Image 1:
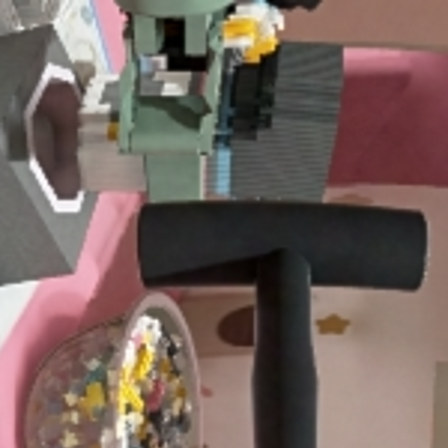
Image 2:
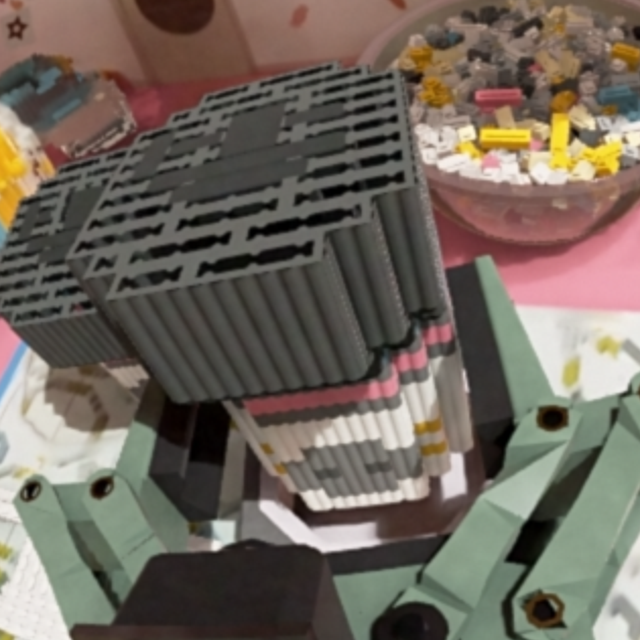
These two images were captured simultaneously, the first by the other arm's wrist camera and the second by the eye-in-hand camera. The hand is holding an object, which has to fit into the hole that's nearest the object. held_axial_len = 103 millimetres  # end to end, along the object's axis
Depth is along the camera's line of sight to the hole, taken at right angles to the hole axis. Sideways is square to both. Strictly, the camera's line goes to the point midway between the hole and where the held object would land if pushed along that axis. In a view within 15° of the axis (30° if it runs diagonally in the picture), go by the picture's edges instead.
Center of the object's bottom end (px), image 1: (90, 134)
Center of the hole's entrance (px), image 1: (63, 138)
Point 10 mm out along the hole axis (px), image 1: (84, 134)
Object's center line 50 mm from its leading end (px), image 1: (204, 133)
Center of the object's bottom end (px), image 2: (370, 432)
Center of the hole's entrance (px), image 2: (379, 450)
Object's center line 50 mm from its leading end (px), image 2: (324, 315)
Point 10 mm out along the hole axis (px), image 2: (373, 438)
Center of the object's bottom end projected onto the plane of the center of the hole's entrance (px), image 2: (377, 448)
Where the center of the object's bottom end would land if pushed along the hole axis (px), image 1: (64, 139)
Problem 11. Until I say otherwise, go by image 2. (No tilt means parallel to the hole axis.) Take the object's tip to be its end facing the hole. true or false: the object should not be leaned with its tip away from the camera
false
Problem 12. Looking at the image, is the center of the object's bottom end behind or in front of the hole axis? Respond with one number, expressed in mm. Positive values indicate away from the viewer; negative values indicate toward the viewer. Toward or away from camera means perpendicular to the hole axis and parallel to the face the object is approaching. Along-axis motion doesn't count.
+1.0
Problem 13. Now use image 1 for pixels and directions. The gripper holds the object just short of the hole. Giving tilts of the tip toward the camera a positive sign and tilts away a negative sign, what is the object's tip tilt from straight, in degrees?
+9.6°
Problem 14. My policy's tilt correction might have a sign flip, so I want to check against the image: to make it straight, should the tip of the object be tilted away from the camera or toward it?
The tip should be tilted away from the camera.
